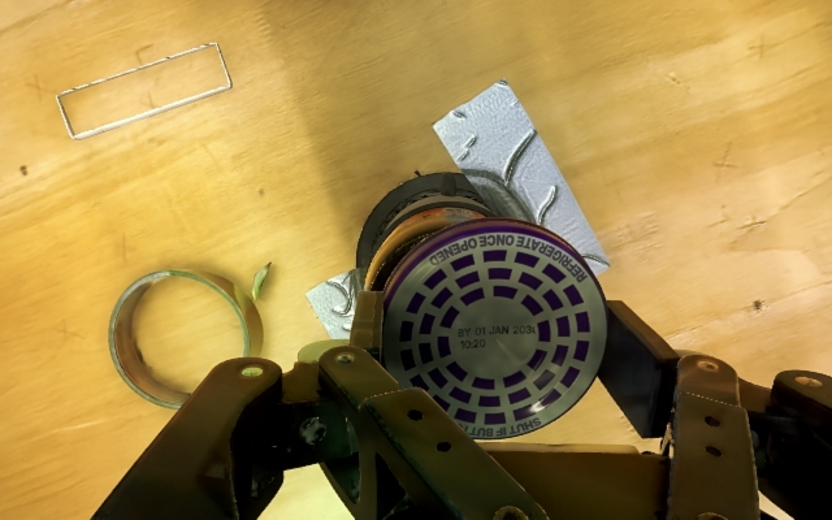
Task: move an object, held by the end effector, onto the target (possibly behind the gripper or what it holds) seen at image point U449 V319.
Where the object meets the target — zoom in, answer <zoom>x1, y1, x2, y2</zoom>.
<zoom>300, 140, 670, 510</zoom>
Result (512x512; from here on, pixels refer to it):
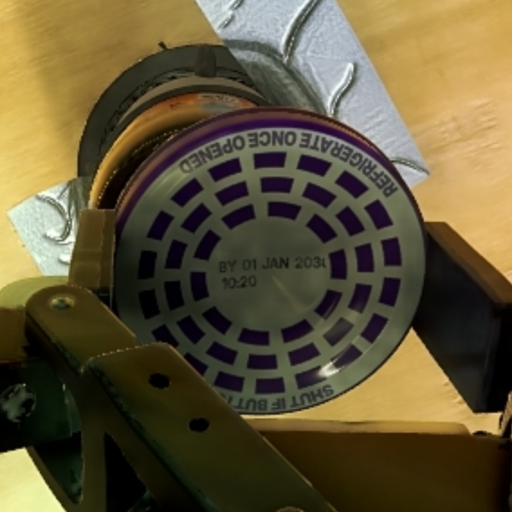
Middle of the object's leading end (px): (262, 259)
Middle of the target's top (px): (206, 248)
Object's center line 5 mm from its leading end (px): (266, 269)
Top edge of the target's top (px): (207, 132)
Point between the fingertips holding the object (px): (256, 242)
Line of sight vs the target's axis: 14 deg
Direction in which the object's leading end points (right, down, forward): [-0.04, -0.30, 0.95]
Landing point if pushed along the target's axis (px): (250, 223)
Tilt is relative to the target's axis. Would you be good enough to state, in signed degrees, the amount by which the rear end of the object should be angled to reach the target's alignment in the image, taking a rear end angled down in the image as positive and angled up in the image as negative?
-10°
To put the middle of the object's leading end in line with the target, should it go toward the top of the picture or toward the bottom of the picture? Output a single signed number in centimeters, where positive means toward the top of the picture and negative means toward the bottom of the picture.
-0.67
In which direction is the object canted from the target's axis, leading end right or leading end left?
Left
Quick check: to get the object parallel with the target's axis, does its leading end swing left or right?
Right
